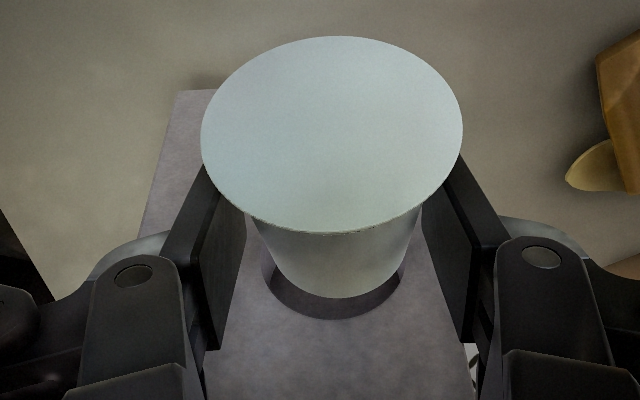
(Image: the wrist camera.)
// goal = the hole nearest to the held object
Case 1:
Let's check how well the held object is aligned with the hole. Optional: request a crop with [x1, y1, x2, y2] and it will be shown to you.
[110, 30, 480, 400]
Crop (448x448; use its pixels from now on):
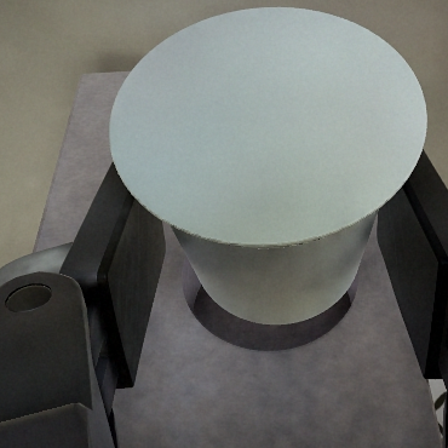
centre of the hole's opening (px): (269, 269)
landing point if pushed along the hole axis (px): (277, 268)
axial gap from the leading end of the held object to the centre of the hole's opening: 0.9 cm

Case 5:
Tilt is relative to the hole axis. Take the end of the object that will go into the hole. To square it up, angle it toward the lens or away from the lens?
Toward the lens

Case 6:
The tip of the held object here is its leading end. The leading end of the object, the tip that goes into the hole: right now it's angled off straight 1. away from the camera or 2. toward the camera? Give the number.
1

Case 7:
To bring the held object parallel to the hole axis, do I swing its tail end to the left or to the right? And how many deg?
1 deg right
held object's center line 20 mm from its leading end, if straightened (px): (274, 187)
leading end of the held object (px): (276, 246)
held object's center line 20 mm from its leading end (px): (272, 195)
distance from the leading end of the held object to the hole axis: 0.2 cm
